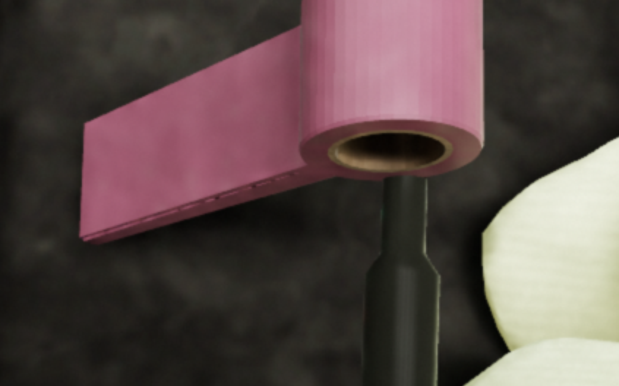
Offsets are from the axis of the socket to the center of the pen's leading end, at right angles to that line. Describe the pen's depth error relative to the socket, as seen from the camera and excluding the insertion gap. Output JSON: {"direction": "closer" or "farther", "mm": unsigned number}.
{"direction": "closer", "mm": 1.7}

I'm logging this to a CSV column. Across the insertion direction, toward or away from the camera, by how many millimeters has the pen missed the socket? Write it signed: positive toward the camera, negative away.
1.7

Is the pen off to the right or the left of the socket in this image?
The right

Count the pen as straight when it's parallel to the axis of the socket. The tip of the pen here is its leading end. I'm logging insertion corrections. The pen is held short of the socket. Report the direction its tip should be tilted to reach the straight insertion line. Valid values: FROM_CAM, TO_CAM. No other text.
FROM_CAM

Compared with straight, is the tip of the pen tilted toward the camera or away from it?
The tip is tilted 8° toward the camera.

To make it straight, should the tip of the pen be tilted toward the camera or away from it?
The tip should be tilted 8° away from the camera.
